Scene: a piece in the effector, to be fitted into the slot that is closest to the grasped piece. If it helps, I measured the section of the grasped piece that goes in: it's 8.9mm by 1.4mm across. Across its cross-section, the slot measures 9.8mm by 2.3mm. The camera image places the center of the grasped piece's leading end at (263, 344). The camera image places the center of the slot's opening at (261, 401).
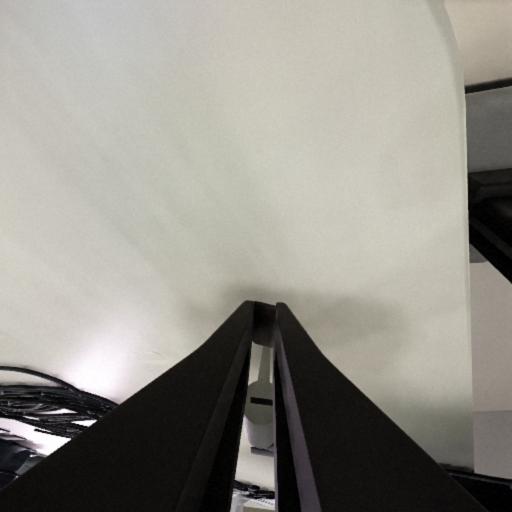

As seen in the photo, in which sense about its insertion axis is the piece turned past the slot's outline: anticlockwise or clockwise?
clockwise
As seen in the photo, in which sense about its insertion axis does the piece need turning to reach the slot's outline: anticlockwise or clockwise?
anticlockwise
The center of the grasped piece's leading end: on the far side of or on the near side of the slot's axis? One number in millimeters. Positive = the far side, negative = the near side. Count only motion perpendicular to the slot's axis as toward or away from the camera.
9.3
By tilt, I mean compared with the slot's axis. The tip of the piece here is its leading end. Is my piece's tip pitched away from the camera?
No.
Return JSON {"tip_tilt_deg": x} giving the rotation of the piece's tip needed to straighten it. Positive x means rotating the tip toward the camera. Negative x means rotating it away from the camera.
{"tip_tilt_deg": -7}
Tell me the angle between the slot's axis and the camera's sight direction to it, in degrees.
19°
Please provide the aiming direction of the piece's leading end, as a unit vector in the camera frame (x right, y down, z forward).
[0.00, 0.86, 0.52]
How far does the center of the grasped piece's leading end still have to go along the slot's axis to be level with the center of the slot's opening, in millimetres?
28.3 mm
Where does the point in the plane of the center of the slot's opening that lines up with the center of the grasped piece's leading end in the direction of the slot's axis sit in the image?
(262, 378)
